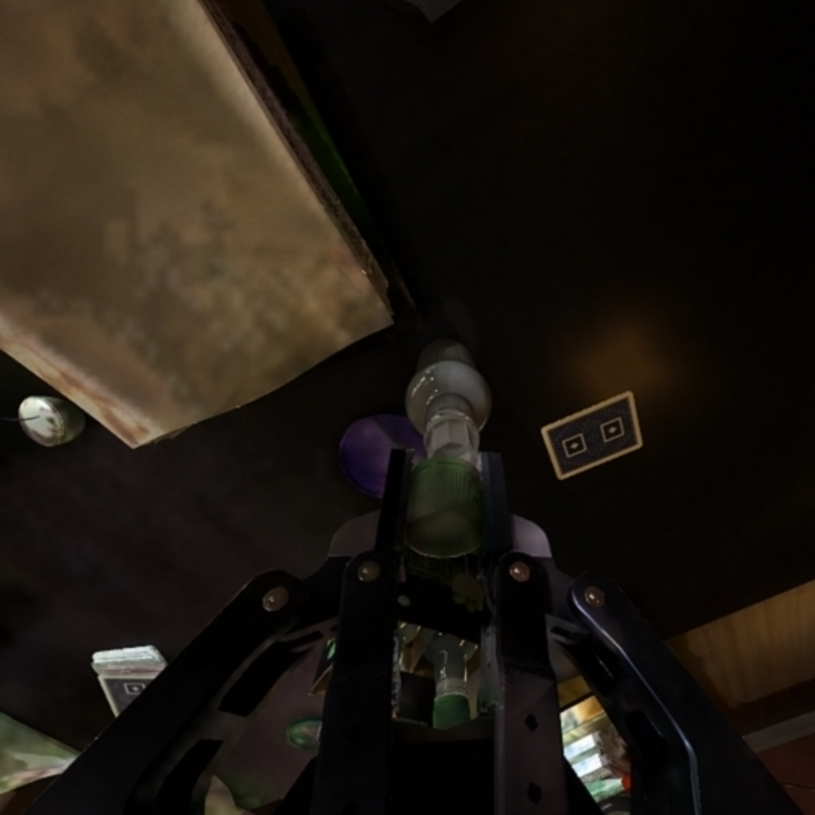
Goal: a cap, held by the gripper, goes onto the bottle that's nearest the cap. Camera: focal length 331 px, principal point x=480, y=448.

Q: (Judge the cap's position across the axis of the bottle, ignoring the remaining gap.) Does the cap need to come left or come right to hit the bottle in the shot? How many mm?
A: Right, 3.2 mm
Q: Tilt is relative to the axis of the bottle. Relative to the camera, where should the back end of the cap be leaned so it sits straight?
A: Toward the camera
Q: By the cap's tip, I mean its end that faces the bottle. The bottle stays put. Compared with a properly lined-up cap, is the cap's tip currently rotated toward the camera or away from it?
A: The tip is rotated 15° toward the camera.
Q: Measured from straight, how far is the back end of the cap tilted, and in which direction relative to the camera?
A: 15°, away from the camera
